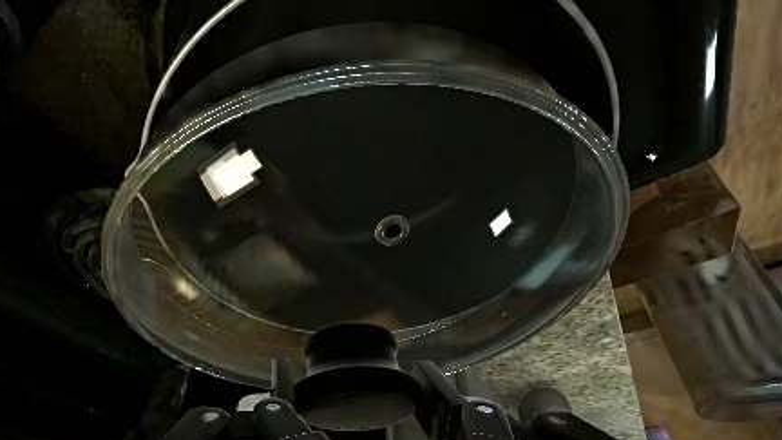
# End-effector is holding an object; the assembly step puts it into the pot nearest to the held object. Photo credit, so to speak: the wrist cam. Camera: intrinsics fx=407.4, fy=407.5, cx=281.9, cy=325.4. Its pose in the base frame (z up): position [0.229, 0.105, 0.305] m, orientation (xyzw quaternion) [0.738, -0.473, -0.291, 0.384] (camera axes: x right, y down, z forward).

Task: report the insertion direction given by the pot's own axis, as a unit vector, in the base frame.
[0.00, 0.00, -1.00]
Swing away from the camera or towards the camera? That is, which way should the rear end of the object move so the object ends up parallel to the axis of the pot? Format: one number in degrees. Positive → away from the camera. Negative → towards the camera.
-2
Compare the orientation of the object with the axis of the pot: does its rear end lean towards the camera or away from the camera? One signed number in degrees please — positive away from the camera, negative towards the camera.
2
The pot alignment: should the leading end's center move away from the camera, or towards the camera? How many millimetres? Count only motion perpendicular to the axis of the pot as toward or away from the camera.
8.2 mm towards
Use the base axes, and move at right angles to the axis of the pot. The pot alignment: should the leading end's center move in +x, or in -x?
+x
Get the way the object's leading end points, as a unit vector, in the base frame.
[0.00, 0.07, -1.00]
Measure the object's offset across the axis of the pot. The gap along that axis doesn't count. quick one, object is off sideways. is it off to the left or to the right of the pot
to the left
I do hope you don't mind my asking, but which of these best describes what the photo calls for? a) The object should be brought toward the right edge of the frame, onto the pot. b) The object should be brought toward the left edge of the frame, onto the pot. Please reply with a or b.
a
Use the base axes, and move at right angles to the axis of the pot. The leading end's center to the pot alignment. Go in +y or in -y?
-y
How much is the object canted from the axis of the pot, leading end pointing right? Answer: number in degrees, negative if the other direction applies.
-3
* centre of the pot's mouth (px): (356, 223)
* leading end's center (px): (340, 255)
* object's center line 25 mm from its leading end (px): (344, 297)
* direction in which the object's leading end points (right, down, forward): [0.00, -0.86, 0.51]
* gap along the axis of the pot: 12.0 mm
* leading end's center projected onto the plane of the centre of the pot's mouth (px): (340, 237)
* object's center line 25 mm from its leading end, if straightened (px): (341, 296)
